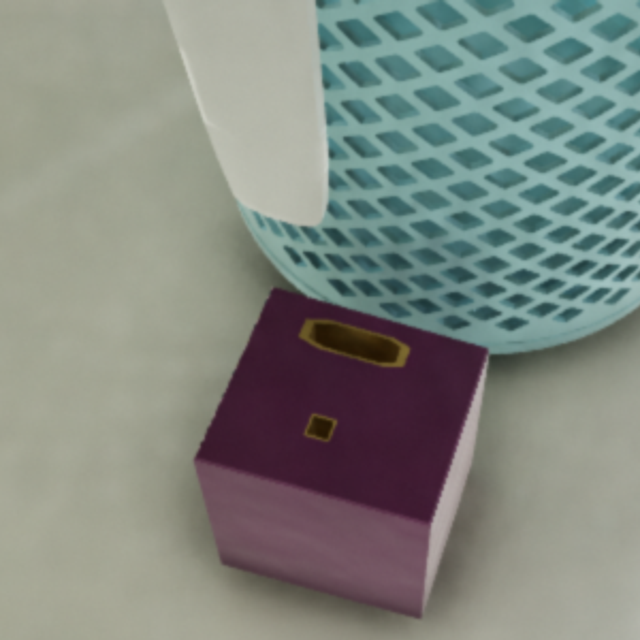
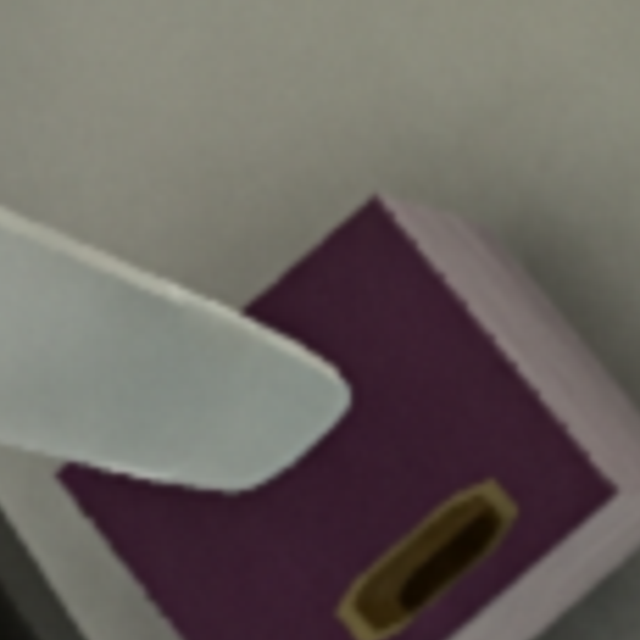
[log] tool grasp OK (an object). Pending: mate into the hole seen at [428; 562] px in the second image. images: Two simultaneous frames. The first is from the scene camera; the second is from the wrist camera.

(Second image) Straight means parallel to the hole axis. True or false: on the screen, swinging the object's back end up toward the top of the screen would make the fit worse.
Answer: True
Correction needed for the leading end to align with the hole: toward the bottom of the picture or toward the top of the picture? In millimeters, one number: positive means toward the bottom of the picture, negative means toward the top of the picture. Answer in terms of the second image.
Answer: 8.1
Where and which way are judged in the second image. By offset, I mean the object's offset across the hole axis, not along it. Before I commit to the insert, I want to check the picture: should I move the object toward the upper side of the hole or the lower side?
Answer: Move it toward the lower side in the picture.
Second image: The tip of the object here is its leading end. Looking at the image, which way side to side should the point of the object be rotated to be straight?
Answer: Left
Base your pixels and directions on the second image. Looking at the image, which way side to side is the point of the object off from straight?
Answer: Right
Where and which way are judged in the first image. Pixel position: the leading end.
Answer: (283, 213)
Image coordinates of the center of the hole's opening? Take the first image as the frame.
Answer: (354, 342)
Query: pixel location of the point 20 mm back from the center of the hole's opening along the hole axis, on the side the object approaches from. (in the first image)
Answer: (353, 252)
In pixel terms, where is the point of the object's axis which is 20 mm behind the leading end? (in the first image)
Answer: (259, 110)
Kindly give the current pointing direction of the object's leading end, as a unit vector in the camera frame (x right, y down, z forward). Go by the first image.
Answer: [-0.14, 0.33, 0.93]
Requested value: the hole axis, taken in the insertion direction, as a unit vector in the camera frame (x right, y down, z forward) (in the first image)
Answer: [-0.17, 0.49, 0.85]
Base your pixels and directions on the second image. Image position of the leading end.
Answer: (300, 436)
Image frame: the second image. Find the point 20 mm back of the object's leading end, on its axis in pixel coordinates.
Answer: (163, 385)
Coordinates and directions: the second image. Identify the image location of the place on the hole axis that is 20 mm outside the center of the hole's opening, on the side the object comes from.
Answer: (353, 569)
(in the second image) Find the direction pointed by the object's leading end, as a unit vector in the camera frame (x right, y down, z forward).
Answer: [0.34, 0.26, 0.90]
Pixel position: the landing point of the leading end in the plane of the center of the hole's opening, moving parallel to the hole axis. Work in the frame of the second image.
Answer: (428, 439)
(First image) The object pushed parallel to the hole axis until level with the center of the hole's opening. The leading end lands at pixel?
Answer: (298, 371)
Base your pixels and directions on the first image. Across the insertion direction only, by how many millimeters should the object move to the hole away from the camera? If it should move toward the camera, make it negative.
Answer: +3.8 mm
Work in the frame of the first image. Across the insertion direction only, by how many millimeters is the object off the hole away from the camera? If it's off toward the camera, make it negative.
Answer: -3.8 mm
